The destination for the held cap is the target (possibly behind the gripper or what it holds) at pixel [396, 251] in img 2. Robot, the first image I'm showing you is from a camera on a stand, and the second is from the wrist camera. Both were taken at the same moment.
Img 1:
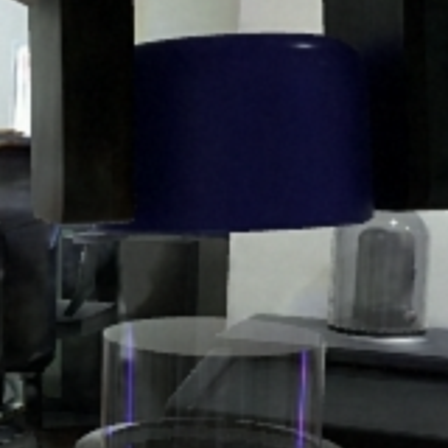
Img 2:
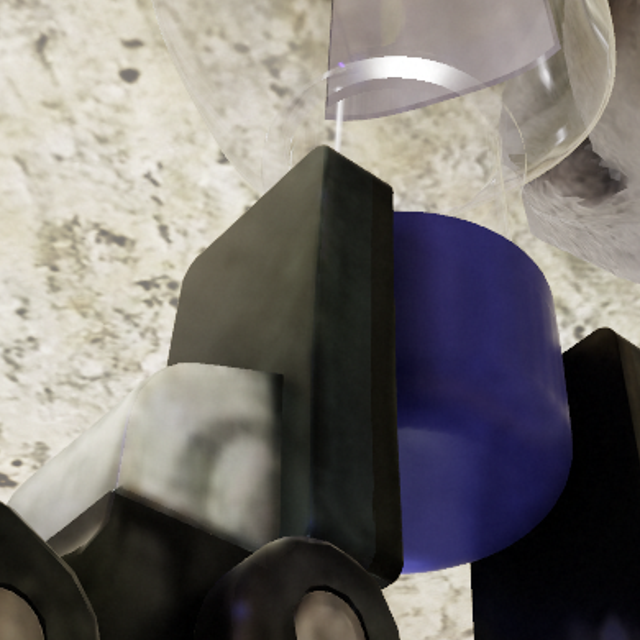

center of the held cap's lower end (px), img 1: (231, 226)
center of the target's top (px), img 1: (213, 334)
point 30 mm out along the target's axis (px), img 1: (222, 69)
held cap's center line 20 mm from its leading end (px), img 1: (225, 46)
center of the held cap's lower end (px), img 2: (397, 321)
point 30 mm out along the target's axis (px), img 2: (400, 479)
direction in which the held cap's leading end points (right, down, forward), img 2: [-0.05, -0.63, 0.77]
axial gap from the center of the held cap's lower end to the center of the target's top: 12.6 mm
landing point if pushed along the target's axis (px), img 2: (396, 238)
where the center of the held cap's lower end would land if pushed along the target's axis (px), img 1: (227, 336)
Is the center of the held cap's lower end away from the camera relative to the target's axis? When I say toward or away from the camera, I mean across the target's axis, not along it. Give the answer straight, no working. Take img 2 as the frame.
no
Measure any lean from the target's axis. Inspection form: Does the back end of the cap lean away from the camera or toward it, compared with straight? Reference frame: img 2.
The back end leans 5° away from the camera.
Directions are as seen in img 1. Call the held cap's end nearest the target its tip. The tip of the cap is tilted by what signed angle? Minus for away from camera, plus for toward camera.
+2°
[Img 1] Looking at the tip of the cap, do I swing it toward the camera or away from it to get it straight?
Away
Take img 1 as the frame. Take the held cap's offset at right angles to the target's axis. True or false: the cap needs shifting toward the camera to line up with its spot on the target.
False
